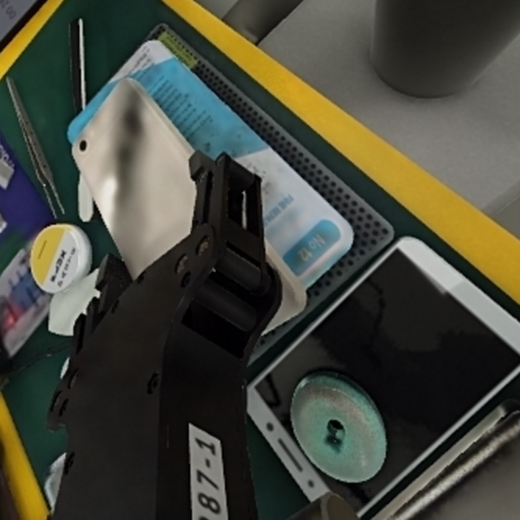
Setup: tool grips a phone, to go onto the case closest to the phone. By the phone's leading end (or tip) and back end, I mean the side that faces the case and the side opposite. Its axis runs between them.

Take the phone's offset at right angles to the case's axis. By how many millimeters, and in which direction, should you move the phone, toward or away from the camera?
10.7 mm away from the camera
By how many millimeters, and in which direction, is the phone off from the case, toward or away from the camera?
10.7 mm toward the camera
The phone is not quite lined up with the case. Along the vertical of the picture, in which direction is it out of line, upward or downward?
Downward
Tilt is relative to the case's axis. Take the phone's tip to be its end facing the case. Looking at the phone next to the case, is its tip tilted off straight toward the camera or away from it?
Its tip is tilted off toward the camera.
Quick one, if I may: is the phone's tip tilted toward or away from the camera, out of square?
Toward
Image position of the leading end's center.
(163, 203)
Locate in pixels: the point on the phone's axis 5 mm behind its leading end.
(157, 202)
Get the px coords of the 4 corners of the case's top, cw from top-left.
(151, 33), (365, 238), (220, 368), (62, 131)
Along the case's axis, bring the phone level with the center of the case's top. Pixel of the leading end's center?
(192, 205)
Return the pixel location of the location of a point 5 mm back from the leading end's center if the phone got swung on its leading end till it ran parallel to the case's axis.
(159, 203)
